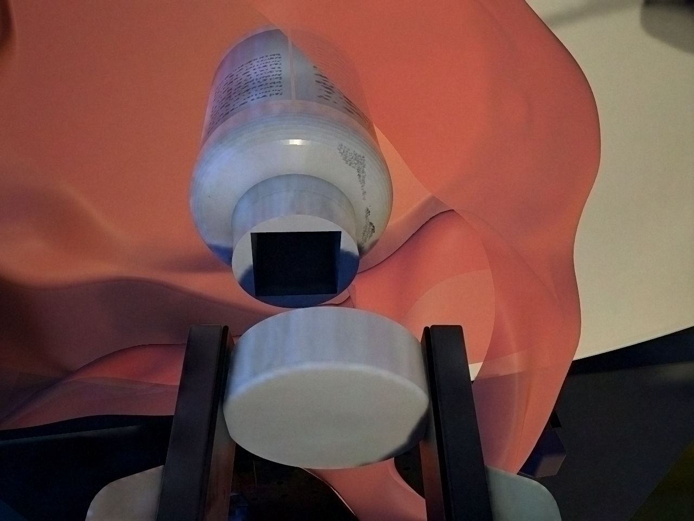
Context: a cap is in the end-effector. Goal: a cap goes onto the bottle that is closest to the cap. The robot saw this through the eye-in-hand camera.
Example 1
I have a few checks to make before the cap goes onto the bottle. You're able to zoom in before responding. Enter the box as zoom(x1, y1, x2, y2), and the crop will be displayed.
zoom(120, 120, 500, 500)
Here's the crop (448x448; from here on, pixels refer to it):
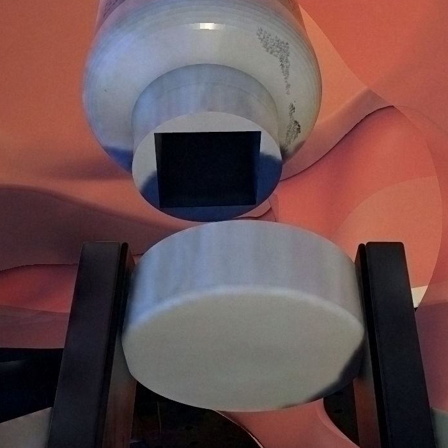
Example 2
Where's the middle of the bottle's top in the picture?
[208, 171]
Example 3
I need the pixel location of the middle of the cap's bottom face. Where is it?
[246, 294]
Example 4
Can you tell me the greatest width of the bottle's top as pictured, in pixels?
150 px
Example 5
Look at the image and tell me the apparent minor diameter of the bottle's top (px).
109 px
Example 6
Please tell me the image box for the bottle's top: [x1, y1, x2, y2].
[132, 112, 282, 222]
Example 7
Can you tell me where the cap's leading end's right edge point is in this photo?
[360, 293]
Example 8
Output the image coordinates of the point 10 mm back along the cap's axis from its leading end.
[245, 347]
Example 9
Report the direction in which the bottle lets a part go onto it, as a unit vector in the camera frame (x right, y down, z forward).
[-0.10, -0.67, 0.73]
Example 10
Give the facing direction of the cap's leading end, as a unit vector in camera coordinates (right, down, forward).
[-0.01, -0.71, 0.71]
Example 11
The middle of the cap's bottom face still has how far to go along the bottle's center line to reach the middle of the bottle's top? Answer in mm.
31.3 mm
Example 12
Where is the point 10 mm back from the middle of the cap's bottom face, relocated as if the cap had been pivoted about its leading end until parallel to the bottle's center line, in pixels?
[250, 345]
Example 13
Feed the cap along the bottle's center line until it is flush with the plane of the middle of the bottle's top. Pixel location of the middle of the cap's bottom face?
[235, 170]
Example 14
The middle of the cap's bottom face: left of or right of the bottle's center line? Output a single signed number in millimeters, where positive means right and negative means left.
+5.6
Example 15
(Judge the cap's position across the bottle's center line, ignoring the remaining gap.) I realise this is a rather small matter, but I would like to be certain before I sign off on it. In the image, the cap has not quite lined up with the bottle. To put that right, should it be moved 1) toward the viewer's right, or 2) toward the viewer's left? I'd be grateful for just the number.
2
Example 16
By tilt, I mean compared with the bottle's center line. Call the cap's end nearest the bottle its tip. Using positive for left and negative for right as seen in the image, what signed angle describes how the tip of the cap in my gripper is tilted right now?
-5°
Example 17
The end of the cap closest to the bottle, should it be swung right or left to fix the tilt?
It should be swung left.
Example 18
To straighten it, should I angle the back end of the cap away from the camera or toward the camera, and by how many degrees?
Toward the camera, 2 degrees
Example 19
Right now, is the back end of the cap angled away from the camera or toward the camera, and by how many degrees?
Away from the camera, 2 degrees
